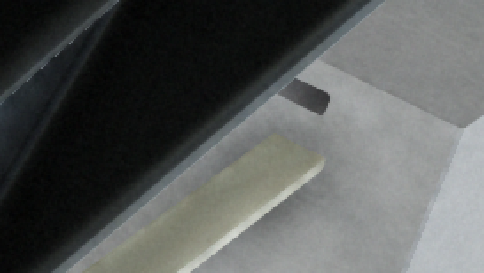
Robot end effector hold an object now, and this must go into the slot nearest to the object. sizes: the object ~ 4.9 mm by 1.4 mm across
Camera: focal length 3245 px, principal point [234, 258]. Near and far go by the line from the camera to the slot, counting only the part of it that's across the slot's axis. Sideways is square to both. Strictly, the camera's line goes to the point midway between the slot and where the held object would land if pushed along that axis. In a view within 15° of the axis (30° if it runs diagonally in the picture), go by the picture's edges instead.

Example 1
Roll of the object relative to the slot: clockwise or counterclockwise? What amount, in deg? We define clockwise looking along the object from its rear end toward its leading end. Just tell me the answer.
counterclockwise, 1°
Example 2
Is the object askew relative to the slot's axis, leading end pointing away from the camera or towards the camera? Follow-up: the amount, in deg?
towards, 4°
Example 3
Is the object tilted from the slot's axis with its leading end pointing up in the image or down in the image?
up
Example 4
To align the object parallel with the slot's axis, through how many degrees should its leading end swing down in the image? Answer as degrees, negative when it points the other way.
3
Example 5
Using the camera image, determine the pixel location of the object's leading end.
[297, 152]
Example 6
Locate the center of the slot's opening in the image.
[298, 91]
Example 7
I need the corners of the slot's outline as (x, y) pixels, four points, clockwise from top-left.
[272, 66], [331, 95], [323, 116], [264, 88]
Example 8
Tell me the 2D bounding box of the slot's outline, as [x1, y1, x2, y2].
[264, 66, 331, 116]
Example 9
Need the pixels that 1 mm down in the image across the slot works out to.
12.3
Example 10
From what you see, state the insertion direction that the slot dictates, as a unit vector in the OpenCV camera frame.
[0.37, -0.25, 0.89]
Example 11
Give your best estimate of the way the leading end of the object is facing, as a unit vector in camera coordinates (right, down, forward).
[0.40, -0.32, 0.86]
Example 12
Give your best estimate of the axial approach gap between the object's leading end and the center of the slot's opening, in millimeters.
7.1 mm
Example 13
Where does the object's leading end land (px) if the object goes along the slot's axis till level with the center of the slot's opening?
[328, 133]
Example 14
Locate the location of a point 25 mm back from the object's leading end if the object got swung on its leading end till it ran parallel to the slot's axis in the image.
[174, 227]
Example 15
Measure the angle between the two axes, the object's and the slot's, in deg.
5°
